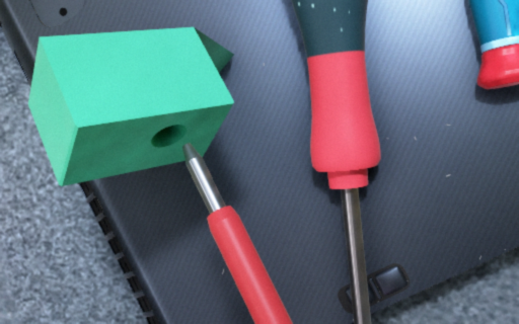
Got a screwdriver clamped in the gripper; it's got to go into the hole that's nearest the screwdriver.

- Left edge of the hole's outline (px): [151, 144]
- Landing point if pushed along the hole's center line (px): [177, 128]
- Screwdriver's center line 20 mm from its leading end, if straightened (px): [225, 225]

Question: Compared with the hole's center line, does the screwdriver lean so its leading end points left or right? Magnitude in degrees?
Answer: 0 degrees

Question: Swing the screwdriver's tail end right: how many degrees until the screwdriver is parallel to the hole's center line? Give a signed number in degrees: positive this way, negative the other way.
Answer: 0

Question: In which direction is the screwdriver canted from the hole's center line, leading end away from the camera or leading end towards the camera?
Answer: Towards
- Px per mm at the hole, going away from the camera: 2.1

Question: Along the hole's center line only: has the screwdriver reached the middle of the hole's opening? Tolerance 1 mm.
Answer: No
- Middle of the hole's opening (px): [169, 136]
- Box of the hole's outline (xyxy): [150, 124, 186, 147]
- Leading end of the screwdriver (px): [186, 145]

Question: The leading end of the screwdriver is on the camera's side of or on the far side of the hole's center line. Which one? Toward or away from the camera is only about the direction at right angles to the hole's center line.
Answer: Camera's side

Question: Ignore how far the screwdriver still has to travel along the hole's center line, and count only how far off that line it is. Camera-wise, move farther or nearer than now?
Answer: Farther
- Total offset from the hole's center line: 3 mm
